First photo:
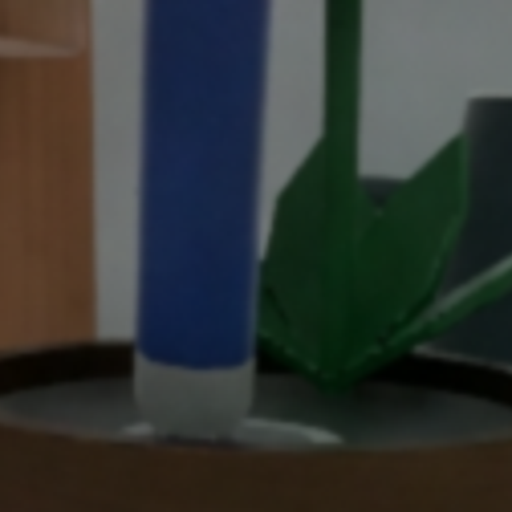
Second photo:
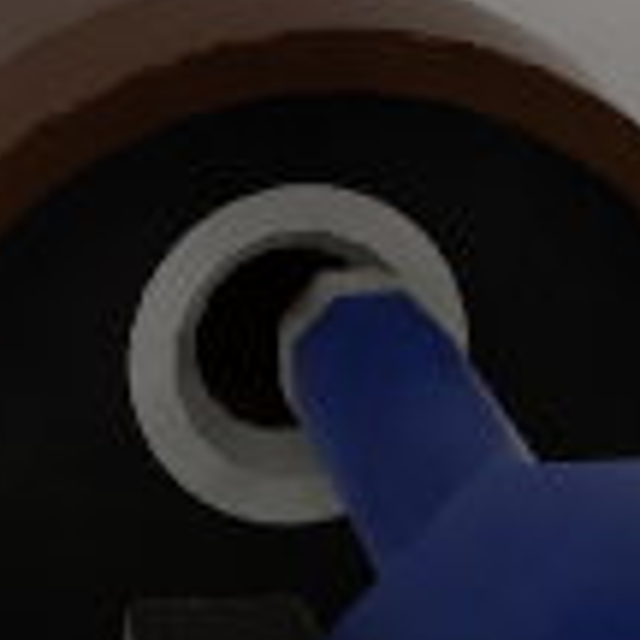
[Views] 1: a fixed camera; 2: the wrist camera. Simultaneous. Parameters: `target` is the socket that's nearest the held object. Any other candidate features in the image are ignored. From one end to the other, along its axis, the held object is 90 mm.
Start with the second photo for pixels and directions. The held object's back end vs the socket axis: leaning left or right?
left
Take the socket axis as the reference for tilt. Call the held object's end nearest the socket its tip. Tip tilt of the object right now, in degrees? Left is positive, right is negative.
-5.1°
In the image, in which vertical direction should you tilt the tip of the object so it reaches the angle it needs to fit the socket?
Up
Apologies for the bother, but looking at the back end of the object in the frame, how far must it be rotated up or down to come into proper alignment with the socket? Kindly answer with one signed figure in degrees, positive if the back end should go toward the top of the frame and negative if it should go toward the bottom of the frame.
-5.9°
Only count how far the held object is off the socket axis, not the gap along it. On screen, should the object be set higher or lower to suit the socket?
lower
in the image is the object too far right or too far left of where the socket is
too far right
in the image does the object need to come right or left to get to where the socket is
left
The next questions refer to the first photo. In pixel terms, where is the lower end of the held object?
(192,424)
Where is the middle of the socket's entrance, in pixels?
(228,440)
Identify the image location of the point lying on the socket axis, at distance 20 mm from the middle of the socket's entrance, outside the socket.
(229,229)
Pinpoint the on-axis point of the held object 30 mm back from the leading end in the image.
(204,100)
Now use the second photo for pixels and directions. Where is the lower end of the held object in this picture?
(350,337)
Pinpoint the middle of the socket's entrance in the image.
(298,354)
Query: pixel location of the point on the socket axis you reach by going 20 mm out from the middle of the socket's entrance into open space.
(392,504)
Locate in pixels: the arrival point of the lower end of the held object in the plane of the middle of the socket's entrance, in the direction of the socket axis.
(343,326)
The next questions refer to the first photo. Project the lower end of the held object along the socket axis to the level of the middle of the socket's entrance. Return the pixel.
(192,440)
